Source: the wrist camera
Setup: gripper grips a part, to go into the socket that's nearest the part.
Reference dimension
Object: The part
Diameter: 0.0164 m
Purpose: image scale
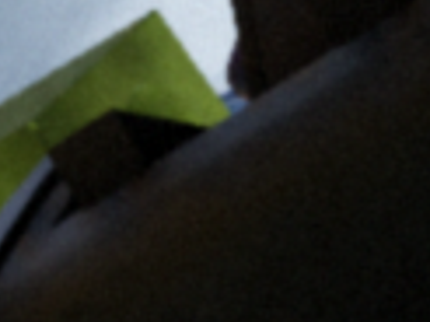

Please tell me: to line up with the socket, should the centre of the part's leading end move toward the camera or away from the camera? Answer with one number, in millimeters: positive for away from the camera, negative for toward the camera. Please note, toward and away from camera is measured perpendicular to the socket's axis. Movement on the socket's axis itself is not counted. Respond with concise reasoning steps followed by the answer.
Leading end at (241, 81), socket at (168, 139)
Gap along the axis ≈ 18.0 mm
Pushed straight in, it lands at (154, 134)
Its miss has a component of 10.2 px toward the camera
Scale that way ≈ 3.26 px/mm
Offset = 10.2 / 3.26 = 3.1 mm
So: 3.1
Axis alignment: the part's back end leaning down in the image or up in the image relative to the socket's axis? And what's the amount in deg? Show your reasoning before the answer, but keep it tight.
Leading end at (241, 81)
10 mm back along its center line: (286, 50)
If it were straight, that would be at (289, 51)
The difference has a component of 2.6 px up in the image
At about 5.56 px/mm, that's 2.6 / 5.56 = 0.5 mm
Its back end leans asin(0.5 / 10) = 3° that way, so its leading end points down in the image
So: up, 3 deg
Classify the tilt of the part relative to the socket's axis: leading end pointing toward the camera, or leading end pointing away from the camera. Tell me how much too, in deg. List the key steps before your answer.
If it were straight, the part would be seen about 64° from end-on
It's seen about 60° from end-on
Its back end leans 64 - 60 = 4° toward the camera, so its leading end points away from the camera
So: away, 4 deg
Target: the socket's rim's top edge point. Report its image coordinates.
(138, 85)
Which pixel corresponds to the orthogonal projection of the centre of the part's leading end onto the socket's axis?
(254, 86)
